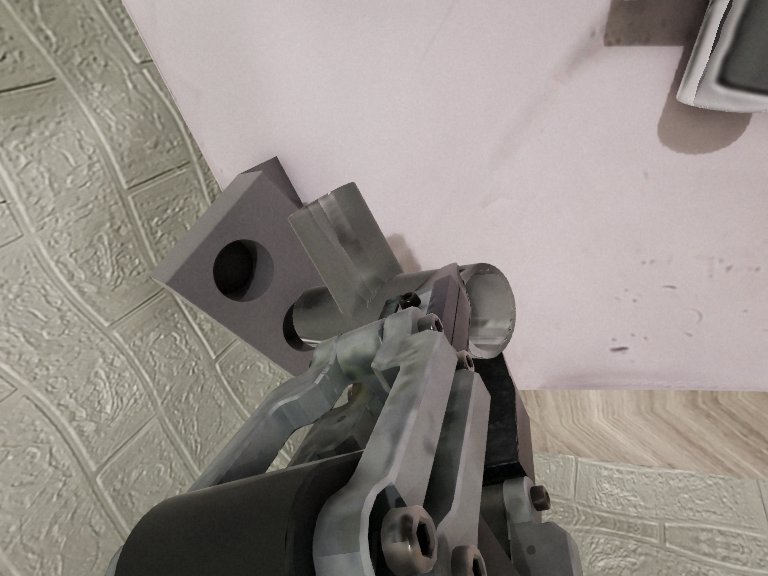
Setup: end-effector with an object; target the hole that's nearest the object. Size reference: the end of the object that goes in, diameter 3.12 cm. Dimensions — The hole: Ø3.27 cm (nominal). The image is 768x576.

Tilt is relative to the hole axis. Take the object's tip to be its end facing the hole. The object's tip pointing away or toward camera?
away
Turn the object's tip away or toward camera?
toward
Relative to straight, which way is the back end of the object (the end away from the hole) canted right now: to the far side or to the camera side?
Camera side
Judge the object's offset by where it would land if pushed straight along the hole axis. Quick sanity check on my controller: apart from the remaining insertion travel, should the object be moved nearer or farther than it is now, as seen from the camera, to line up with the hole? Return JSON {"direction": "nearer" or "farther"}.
{"direction": "farther"}
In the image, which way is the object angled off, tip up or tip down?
Tip down
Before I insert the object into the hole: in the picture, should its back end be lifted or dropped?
Dropped
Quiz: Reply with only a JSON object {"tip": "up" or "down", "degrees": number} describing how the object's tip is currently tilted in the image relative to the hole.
{"tip": "down", "degrees": 10}
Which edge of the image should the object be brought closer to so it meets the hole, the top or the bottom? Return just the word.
bottom
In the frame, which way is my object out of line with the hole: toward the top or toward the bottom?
top
